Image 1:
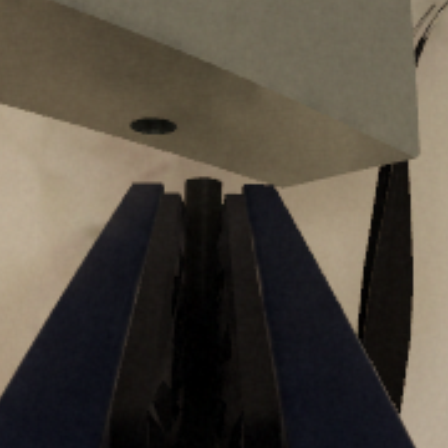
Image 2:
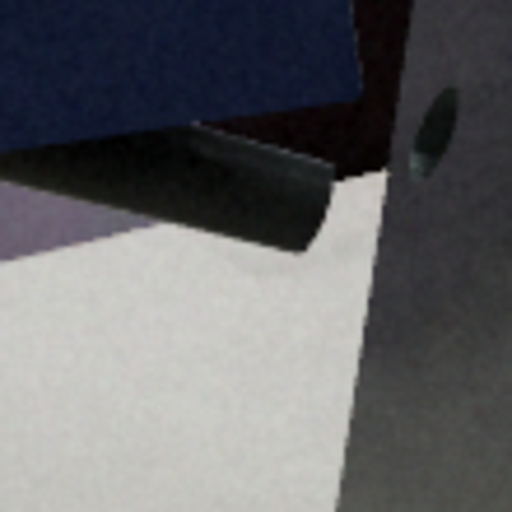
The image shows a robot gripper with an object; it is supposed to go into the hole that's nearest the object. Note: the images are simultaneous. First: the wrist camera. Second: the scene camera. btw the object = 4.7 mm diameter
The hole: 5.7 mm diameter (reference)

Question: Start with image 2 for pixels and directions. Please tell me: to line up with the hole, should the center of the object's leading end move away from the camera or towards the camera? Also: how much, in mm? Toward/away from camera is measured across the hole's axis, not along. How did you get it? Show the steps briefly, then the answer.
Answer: Image 2: leading end at [313, 208], hole at [434, 134]
Image 1: leading end at [203, 182], hole at [153, 126]
Let g be the gap along the axis, d the offset away from image 2's camera, and s the offset downward in image 2
s ≈ 5.5 mm
In image 2 it looks 3.9 mm out along the axis: 0.96 g + 0.29 d - 0.01 s = 3.9
In image 1 it looks 6.6 mm across the axis (right is positive): -0.96 d + 0.28 s = 6.6
Solving: g = 5.7 mm, d = -5.3 mm
Answer: away, 5.3 mm

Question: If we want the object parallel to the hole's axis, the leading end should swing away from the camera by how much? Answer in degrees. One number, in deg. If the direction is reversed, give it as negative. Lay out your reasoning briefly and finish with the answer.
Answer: If it were straight, the object would be seen about 76° from end-on
It's seen about 75° from end-on
Its tail end leans 76 - 75 = 1° towards the camera, so its leading end points away from the camera
Answer: -1

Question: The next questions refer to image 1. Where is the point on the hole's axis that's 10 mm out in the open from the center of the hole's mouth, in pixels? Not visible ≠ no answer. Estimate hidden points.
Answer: [149, 205]

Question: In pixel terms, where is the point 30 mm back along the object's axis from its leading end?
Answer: [200, 425]

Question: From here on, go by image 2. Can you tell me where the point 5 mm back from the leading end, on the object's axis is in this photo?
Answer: [205, 180]

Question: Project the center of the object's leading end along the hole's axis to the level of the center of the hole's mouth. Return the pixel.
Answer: [427, 240]

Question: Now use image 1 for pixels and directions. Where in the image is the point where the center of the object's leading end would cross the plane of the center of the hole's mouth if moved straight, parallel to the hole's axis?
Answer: [204, 139]

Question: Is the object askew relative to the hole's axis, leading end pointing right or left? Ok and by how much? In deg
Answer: left, 1°
